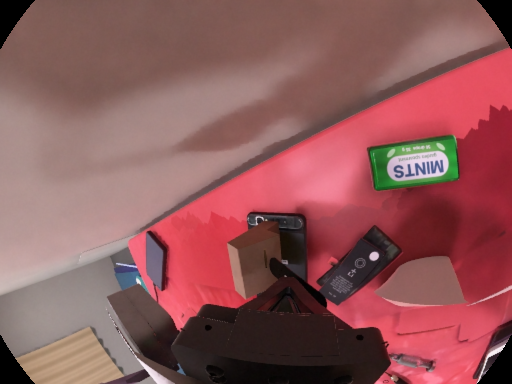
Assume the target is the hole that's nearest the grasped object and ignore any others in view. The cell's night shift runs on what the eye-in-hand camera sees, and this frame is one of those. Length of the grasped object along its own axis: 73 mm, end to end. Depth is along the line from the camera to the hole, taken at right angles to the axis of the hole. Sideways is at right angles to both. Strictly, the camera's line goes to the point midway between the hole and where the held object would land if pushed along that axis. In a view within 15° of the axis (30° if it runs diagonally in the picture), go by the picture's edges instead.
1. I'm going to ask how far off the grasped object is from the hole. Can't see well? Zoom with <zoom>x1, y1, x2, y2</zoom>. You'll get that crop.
<zoom>230, 210, 330, 310</zoom>
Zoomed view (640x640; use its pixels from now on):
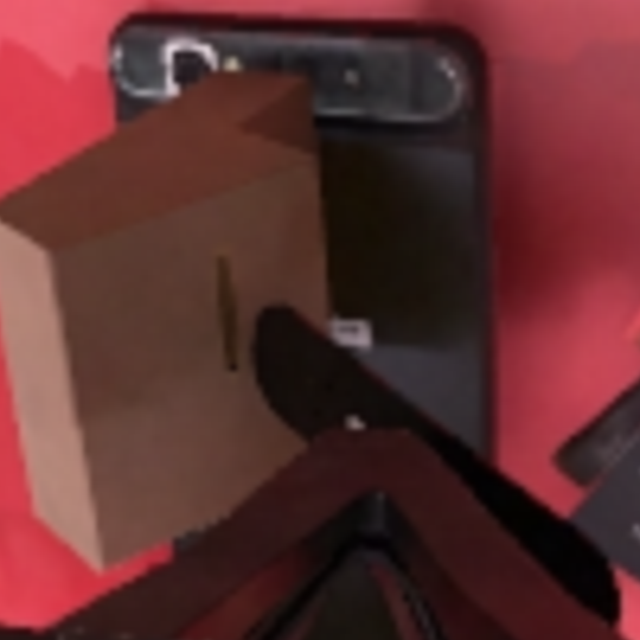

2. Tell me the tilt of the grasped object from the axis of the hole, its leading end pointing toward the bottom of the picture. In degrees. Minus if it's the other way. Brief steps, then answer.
Leading end at (255, 336)
20 mm back along its center line: (334, 404)
If it were straight, that would be at (346, 384)
The difference has a component of 23.5 px toward the bottom of the picture
At about 7.49 px/mm, that's 23.5 / 7.49 = 3.1 mm
Its back end leans asin(3.1 / 20) = 9° that way, so its leading end points toward the top of the picture
=> -9

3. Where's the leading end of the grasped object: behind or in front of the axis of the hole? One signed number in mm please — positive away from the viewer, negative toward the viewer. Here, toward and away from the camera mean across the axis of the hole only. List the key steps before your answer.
Leading end at (255, 336), hole at (228, 314)
Gap along the axis ≈ 3.5 mm
Pushed straight in, it lands at (241, 329)
Its miss has a component of 18.5 px away from the viewer
Scale that way ≈ 5.09 px/mm
Offset = 18.5 / 5.09 = 3.6 mm
=> 3.6

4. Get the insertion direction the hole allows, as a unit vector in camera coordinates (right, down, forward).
[-0.55, -0.05, 0.84]

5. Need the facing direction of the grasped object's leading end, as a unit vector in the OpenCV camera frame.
[-0.47, -0.19, 0.86]
